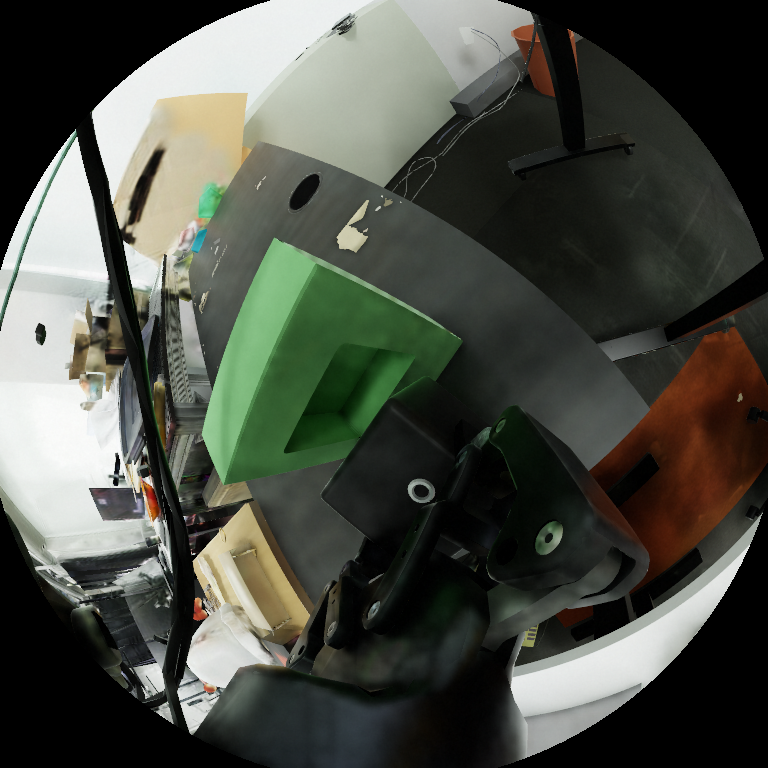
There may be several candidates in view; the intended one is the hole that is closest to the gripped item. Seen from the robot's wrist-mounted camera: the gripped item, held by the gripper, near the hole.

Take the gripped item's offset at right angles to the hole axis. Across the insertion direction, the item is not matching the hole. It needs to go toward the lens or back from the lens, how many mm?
Toward the lens, 7 mm.

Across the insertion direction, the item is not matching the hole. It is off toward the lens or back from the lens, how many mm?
Back from the lens, 7 mm.

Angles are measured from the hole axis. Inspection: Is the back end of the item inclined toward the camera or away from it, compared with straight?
The back end is inclined 14.6° away from the camera.

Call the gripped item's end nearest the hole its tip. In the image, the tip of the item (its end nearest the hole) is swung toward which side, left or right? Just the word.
left

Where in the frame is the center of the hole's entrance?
(353, 401)

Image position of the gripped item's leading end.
(375, 430)

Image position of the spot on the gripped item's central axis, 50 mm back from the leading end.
(441, 482)

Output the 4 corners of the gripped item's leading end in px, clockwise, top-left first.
(390, 392), (424, 374), (367, 451), (317, 495)

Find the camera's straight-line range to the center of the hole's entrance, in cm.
16.7 cm

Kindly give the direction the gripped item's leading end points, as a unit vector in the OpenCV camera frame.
[-0.77, -0.60, 0.20]

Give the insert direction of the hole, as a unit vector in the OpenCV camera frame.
[-0.65, -0.61, 0.45]

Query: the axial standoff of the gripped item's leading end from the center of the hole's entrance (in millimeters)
21 mm

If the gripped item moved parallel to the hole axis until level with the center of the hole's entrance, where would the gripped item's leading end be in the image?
(354, 408)

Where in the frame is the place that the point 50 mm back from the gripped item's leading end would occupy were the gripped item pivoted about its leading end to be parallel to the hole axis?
(435, 491)
